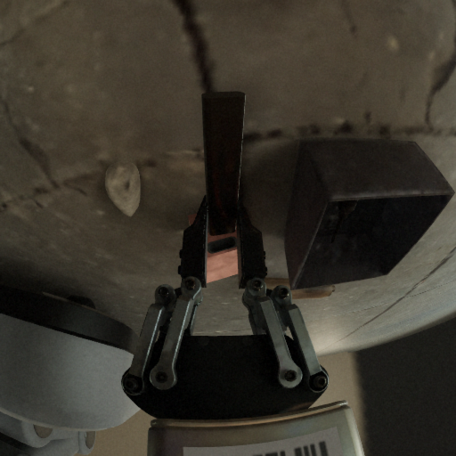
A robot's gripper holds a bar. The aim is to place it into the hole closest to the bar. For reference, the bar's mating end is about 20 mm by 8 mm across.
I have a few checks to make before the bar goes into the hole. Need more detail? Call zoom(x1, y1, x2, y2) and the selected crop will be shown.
zoom(150, 150, 270, 270)
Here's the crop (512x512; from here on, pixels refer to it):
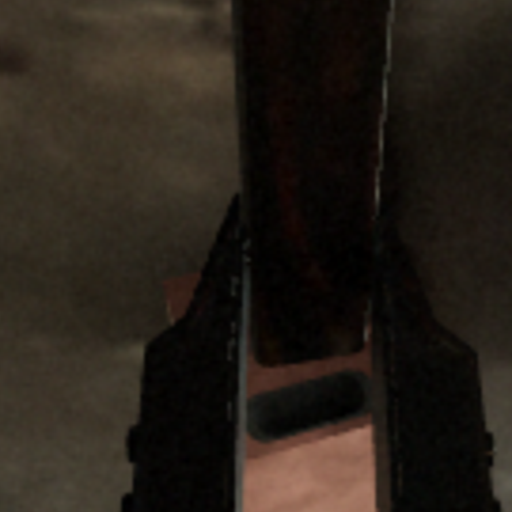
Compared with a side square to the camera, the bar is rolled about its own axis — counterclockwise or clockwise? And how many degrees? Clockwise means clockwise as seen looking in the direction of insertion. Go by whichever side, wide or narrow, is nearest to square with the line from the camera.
Counterclockwise, 12°
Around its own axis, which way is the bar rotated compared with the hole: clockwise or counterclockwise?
Clockwise
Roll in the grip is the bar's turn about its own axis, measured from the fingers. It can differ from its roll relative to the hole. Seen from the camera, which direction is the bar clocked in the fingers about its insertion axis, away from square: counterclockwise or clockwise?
counterclockwise
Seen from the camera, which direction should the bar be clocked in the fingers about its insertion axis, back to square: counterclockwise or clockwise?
clockwise
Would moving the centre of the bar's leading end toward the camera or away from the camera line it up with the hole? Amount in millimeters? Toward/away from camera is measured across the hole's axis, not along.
Toward, 4.2 mm
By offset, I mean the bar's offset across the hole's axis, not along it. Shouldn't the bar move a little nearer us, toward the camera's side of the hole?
Yes
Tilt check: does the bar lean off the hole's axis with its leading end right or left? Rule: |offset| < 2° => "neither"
neither
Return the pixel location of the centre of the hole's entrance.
(309, 405)
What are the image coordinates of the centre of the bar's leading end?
(308, 343)
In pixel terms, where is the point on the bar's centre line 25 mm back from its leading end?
(309, 244)
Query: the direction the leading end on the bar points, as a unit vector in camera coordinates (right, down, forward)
[-0.03, 0.61, 0.79]
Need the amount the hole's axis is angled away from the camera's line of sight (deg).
33°
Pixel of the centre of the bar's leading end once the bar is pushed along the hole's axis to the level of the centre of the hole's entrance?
(309, 385)
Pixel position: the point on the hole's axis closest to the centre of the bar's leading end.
(309, 363)
